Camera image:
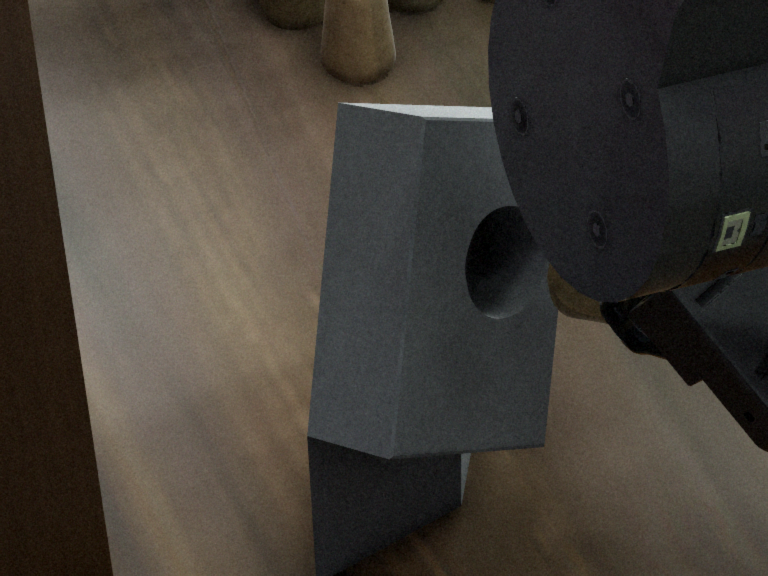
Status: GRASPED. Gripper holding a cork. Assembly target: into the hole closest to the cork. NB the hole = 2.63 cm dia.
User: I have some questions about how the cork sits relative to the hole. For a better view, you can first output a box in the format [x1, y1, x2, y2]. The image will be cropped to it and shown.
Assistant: [400, 150, 620, 370]
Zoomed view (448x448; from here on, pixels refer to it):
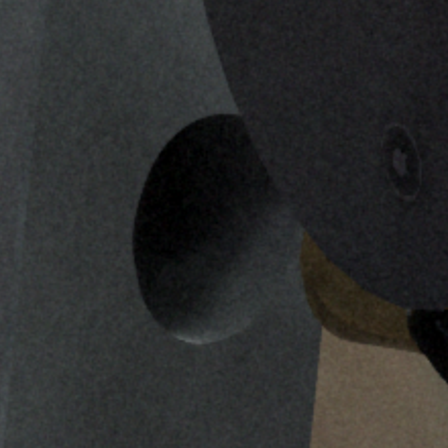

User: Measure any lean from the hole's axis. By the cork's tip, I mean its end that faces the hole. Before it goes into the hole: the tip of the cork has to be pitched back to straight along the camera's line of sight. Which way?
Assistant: Toward the lens

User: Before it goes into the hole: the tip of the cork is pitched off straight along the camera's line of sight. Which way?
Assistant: Away from the lens

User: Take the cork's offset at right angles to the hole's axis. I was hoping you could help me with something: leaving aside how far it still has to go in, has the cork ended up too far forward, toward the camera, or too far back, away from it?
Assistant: back

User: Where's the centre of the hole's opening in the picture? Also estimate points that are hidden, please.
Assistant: (216, 227)

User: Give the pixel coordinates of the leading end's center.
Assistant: (372, 247)

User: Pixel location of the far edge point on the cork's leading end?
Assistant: (443, 262)

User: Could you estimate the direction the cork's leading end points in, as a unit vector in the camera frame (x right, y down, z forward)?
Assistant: [-0.59, -0.19, 0.78]

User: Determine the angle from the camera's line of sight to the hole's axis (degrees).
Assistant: 47°

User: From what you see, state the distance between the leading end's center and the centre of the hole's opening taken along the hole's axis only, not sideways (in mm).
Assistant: 19.5 mm

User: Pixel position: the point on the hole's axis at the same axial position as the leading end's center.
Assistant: (342, 254)

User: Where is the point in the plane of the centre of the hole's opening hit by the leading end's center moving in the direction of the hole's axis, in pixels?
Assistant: (246, 220)
